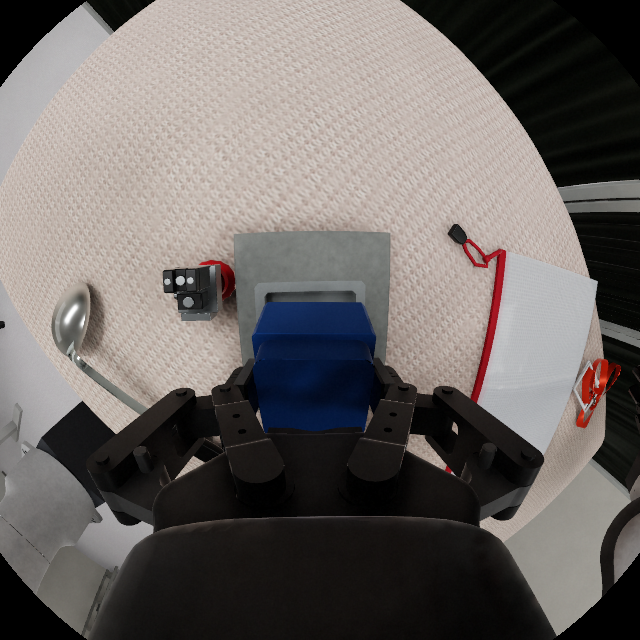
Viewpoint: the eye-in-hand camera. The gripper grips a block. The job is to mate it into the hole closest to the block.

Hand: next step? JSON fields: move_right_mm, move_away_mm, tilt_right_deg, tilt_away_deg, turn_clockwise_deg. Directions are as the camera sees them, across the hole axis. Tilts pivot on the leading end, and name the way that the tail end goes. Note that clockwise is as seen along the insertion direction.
{"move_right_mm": -0.8, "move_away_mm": -0.8, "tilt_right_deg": 7, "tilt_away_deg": -12, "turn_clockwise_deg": 0}
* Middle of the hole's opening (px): (311, 337)
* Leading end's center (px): (314, 345)
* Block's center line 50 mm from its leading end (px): (313, 401)
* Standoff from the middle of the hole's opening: 16.4 mm
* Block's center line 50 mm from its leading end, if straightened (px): (322, 382)
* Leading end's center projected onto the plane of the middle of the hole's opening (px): (312, 337)
